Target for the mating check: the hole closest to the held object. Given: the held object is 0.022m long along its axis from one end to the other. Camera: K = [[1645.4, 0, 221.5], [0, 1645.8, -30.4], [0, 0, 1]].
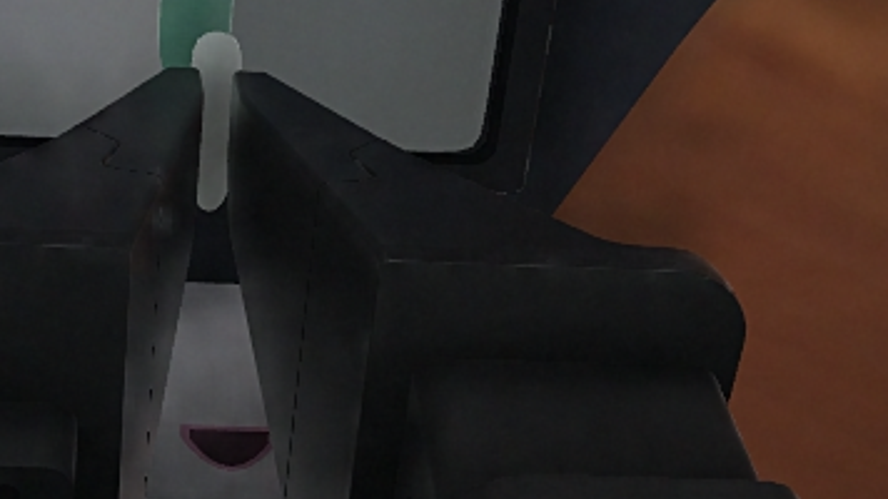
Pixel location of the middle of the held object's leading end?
(208, 209)

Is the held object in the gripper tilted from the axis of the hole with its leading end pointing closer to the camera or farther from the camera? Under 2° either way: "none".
closer

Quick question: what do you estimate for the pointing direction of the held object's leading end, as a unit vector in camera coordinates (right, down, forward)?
[-0.05, 0.98, 0.20]

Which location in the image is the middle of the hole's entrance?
(230, 448)

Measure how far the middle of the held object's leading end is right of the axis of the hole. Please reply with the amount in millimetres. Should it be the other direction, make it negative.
-4.8

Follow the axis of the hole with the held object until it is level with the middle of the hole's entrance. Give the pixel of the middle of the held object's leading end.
(194, 419)

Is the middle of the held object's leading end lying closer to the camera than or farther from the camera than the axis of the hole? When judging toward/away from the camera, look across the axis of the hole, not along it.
farther

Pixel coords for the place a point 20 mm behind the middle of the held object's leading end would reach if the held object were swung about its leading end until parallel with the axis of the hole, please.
(218, 66)
